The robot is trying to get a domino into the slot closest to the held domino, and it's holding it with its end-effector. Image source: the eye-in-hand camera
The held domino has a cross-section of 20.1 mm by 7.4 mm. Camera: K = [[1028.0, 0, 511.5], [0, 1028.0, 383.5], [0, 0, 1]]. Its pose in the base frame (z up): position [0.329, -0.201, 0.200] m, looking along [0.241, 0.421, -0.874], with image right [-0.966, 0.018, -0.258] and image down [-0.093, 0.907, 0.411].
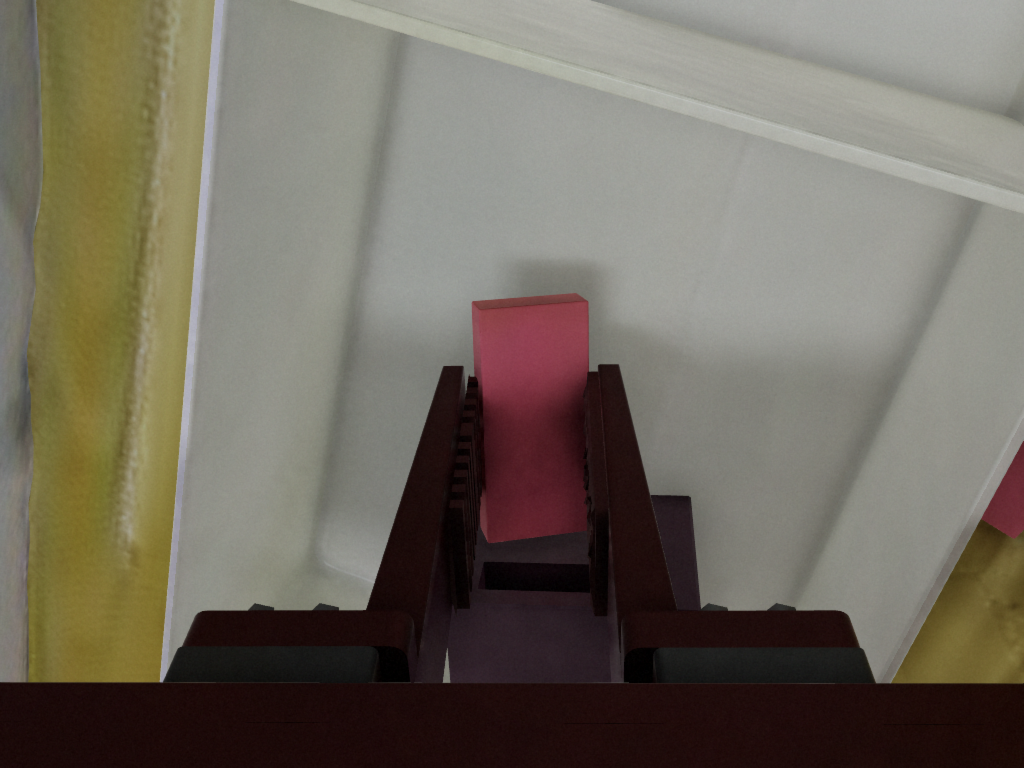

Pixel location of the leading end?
[534, 529]

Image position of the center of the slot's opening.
[536, 576]

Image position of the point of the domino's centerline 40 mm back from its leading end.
[530, 328]

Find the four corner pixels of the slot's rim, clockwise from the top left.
[483, 561], [594, 564], [592, 592], [477, 589]

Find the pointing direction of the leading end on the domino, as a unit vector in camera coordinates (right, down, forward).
[0.03, 0.95, 0.30]

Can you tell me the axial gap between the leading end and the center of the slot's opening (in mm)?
9 mm

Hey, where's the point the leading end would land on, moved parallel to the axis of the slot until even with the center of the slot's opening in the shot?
[536, 567]

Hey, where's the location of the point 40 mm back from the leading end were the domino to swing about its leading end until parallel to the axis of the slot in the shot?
[527, 337]

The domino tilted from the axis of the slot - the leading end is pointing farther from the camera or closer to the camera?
Closer

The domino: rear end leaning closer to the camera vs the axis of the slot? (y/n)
No

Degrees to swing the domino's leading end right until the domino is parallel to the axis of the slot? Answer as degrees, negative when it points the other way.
0.8

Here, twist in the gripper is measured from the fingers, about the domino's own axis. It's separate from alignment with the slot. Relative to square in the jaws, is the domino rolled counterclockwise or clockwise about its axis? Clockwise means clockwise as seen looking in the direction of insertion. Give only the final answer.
Counterclockwise

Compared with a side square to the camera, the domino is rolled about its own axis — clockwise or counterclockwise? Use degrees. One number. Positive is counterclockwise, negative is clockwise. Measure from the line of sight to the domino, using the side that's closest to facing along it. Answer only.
13.8

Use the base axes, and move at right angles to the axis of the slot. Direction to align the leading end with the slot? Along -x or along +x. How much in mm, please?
-x, 1 mm

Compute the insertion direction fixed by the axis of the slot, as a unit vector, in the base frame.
[-0.03, 1.00, 0.00]

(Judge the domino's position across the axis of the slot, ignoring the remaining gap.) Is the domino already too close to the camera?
No

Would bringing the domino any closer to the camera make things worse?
No

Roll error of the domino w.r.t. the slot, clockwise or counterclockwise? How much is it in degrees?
Counterclockwise, 19.7°

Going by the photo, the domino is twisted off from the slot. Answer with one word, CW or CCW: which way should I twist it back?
CW

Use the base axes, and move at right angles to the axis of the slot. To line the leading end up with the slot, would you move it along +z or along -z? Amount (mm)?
+z, 3 mm

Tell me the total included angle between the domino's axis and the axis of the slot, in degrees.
7.2°
